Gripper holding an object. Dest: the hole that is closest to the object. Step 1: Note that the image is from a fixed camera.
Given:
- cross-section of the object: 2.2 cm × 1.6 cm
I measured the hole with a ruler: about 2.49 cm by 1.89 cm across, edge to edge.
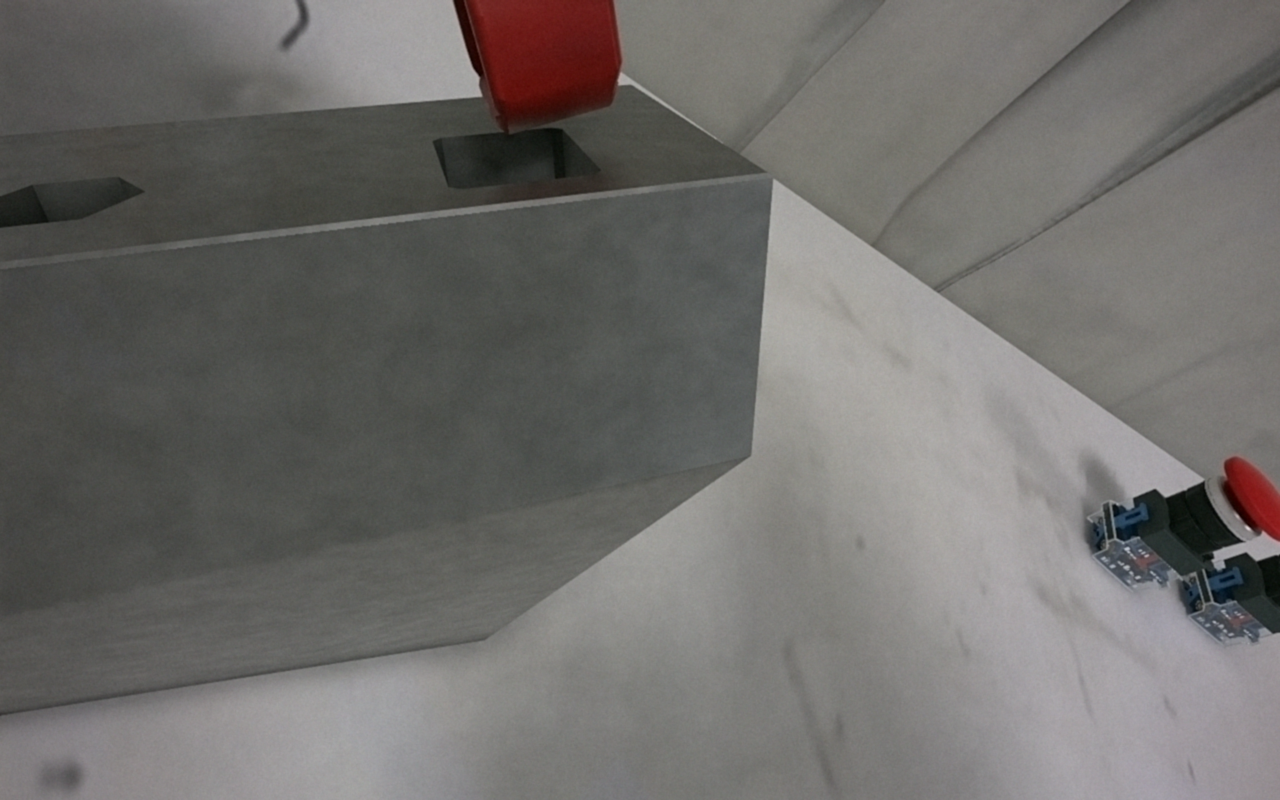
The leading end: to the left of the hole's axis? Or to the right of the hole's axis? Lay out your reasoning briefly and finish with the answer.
Leading end at [551, 108], hole at [511, 154]
Gap along the axis ≈ 5.4 mm
Pushed straight in, it lands at [555, 150]
Its miss has a component of 43.8 px to the right
Scale that way ≈ 7.47 px/mm
Offset = 43.8 / 7.47 = 5.9 mm
So: Right
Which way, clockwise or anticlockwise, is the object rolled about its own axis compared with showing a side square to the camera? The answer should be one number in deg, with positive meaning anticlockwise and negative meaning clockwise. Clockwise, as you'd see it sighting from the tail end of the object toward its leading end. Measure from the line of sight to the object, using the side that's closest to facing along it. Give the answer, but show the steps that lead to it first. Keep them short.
Across its leading end, its midline runs from [493, 124] to [608, 92]
Square to the camera, that would run from [492, 120] to [611, 95]
So it's rolled about 9° anticlockwise
So: +9
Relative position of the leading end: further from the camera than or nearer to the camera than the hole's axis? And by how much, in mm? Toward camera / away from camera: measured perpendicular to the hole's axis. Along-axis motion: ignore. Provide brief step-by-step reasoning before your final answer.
Leading end at [551, 108], hole at [511, 154]
Gap along the axis ≈ 5.4 mm
Pushed straight in, it lands at [555, 150]
Its miss has a component of 2.4 px further from the camera
Scale that way ≈ 2.03 px/mm
Offset = 2.4 / 2.03 = 1.2 mm
So: Further, 1.2 mm
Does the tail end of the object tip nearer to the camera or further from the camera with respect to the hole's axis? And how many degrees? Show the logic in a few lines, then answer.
If it were straight, the object would be seen about 78° from end-on
It's seen about 69° from end-on
Its tail end leans 78 - 69 = 9° nearer to the camera, so its leading end points further from the camera
So: Nearer, 9 degrees
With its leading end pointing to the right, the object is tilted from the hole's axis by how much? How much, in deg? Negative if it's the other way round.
+9
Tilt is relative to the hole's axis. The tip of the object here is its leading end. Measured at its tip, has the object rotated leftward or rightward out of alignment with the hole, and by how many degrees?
Rightward, 9°
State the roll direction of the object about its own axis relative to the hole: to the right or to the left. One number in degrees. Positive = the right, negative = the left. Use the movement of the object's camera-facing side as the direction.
0
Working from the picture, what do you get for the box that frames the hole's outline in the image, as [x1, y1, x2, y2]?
[431, 126, 604, 190]
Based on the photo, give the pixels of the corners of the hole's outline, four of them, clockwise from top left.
[431, 138], [560, 126], [604, 173], [449, 190]
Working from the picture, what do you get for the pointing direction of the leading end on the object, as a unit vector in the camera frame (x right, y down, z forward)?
[0.14, 0.72, 0.67]
